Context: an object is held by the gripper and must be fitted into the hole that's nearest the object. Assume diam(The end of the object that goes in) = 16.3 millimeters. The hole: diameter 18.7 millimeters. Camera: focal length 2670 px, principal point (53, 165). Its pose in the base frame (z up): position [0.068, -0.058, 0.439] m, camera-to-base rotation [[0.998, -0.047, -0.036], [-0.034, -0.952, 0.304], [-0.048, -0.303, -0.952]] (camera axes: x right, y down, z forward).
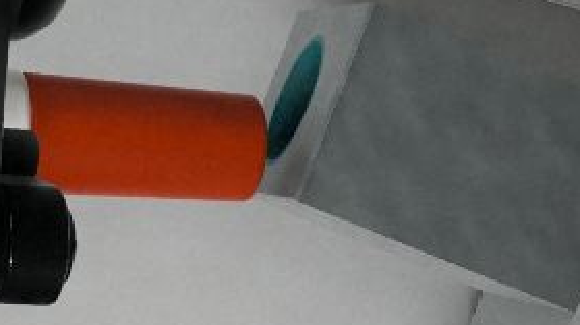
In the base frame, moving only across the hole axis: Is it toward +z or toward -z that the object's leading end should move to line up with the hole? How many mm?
-z, 5 mm

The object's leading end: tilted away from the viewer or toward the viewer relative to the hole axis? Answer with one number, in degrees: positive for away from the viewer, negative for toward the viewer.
8

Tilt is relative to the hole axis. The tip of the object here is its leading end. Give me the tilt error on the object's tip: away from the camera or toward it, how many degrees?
Away from the camera, 8°

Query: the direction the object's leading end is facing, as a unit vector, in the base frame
[0.94, -0.01, -0.33]

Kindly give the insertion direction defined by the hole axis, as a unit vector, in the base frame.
[0.89, -0.33, -0.31]

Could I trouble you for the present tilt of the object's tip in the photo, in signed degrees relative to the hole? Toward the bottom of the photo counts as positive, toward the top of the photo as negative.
-17°

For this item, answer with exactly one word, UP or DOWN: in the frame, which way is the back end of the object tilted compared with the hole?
DOWN

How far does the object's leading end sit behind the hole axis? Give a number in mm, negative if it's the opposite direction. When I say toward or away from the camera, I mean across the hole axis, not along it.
-9

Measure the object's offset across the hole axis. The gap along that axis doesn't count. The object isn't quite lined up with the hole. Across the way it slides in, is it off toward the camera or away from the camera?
toward

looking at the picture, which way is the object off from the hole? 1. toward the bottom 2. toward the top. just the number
1

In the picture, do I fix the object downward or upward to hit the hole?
Fix it upward in the picture.

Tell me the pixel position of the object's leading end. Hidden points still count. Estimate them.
(250, 148)

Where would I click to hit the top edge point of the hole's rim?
(317, 41)

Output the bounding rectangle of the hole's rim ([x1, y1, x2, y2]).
[265, 41, 321, 160]

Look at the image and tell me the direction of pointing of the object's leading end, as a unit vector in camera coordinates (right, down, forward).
[0.96, 0.06, 0.28]

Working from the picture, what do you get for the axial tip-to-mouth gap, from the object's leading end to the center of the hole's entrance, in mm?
5 mm

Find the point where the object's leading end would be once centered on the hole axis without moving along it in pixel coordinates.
(260, 87)

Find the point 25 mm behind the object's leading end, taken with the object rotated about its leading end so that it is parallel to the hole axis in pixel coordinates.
(90, 83)

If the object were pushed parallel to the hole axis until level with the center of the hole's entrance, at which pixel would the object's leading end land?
(284, 161)
